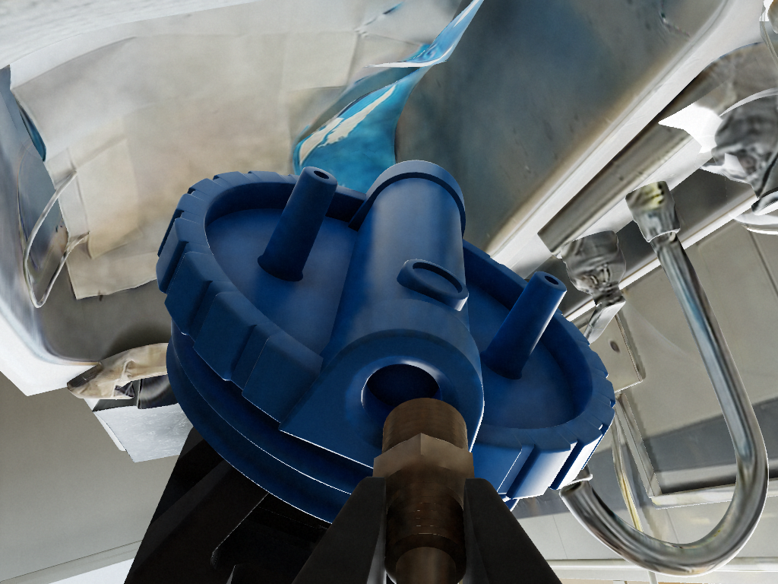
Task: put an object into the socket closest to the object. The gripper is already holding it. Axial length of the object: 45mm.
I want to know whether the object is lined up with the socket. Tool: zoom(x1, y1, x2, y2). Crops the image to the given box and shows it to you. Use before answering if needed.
zoom(230, 174, 640, 584)
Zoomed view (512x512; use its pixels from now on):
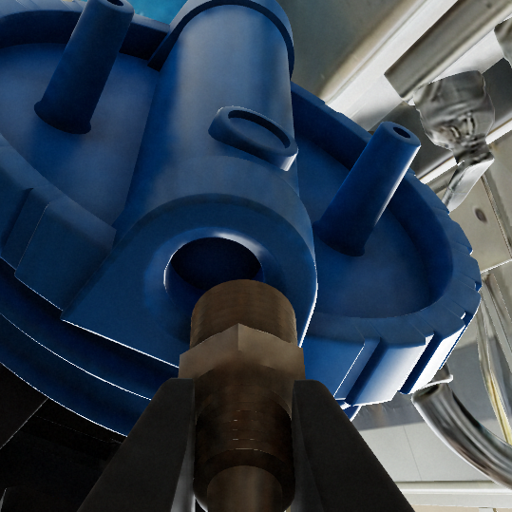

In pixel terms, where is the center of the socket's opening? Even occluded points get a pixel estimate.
(213, 289)

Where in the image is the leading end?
(243, 319)

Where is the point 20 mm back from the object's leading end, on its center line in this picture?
(244, 429)

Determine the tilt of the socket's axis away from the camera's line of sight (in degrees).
32

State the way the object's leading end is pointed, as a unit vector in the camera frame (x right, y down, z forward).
[0.03, -0.47, 0.88]

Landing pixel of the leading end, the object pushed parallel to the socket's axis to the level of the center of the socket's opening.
(243, 289)

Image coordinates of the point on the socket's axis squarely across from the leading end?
(211, 319)

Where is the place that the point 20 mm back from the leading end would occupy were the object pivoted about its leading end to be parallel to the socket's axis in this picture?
(241, 419)

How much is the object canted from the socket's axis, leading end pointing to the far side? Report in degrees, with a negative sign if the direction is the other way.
-4

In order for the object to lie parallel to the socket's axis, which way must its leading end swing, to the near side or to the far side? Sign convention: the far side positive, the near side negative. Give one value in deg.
+4

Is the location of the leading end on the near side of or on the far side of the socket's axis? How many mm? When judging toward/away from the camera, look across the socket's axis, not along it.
0 mm

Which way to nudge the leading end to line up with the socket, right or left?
left

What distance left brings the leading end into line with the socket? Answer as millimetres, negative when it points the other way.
+4

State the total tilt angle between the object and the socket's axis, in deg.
4
